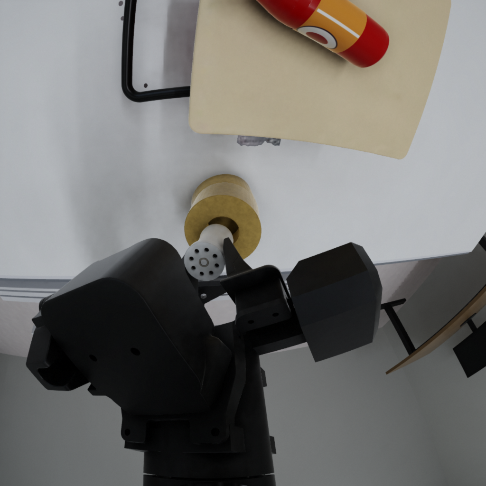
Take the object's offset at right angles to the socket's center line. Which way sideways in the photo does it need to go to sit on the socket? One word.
right
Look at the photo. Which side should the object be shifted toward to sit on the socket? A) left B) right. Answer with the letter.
B
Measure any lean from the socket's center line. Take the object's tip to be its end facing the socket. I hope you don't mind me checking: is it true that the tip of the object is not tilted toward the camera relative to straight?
Yes
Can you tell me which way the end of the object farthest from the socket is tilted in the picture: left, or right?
Left
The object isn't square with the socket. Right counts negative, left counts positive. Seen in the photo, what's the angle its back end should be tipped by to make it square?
-6°
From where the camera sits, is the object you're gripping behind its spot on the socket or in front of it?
Behind
